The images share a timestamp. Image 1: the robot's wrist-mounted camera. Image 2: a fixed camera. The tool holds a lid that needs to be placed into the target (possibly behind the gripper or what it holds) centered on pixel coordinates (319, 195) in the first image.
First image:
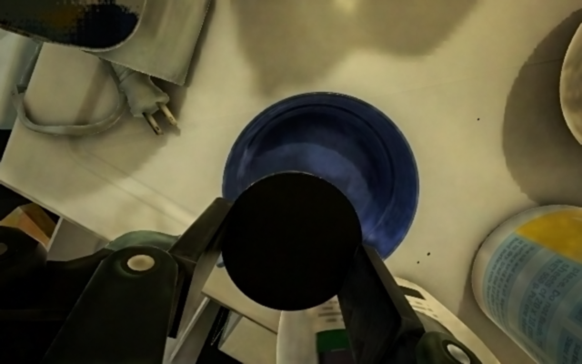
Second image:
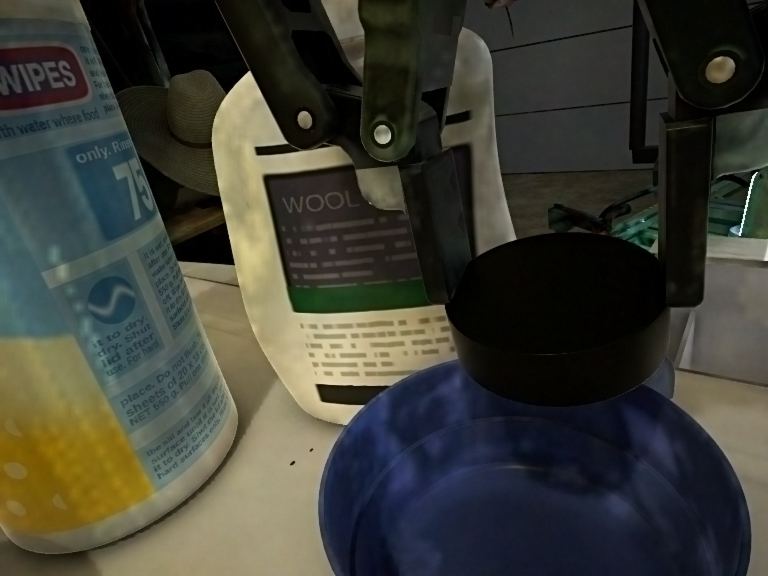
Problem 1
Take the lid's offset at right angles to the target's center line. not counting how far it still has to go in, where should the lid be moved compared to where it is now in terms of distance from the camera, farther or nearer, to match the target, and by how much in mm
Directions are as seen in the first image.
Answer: nearer, 3.7 mm
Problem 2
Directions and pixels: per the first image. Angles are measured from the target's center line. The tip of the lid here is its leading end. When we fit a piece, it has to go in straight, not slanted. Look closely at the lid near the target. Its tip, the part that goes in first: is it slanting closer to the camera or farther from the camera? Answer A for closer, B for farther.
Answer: B
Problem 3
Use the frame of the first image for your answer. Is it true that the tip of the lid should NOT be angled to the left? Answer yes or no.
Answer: yes
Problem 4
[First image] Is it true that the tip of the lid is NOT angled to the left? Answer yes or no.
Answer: no
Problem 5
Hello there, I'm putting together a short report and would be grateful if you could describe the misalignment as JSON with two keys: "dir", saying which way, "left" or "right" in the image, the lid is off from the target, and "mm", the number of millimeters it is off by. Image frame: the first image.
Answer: {"dir": "left", "mm": 14.7}
